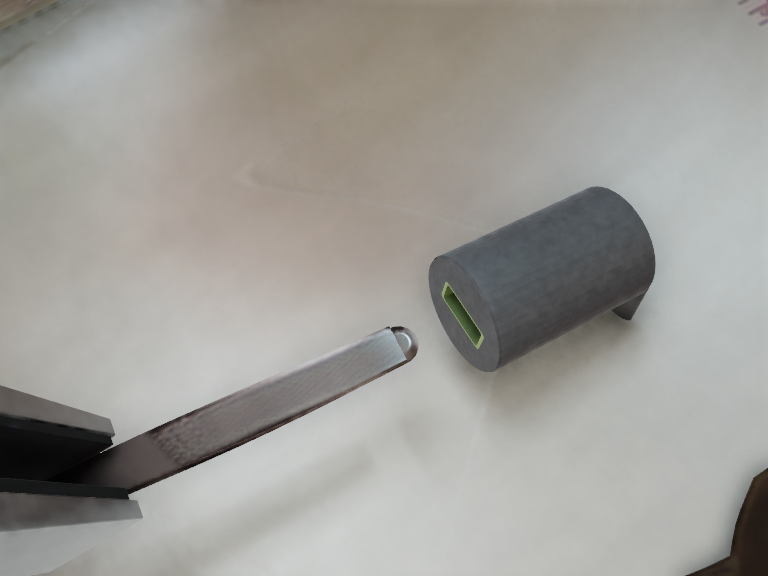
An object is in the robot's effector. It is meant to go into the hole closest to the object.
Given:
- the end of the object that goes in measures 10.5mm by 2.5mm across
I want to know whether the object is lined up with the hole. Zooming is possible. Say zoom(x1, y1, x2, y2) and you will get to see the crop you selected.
zoom(270, 250, 530, 510)
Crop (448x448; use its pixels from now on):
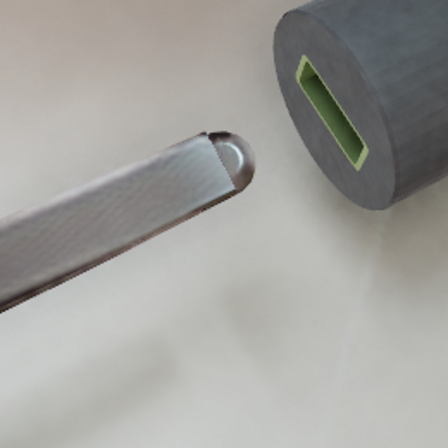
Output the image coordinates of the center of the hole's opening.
(330, 112)
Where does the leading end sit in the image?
(251, 148)
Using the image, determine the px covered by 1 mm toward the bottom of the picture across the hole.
7.3
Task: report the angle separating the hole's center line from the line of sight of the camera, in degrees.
67.5°
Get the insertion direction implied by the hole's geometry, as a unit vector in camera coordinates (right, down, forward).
[0.86, -0.40, 0.31]
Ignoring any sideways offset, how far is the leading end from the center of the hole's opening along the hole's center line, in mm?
12.7 mm
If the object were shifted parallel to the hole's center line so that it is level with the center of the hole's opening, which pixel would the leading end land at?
(330, 109)
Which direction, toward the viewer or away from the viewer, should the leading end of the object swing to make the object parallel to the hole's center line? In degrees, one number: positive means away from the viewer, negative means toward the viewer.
8.5
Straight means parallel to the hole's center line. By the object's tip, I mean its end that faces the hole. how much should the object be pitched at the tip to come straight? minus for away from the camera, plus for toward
-8.5°
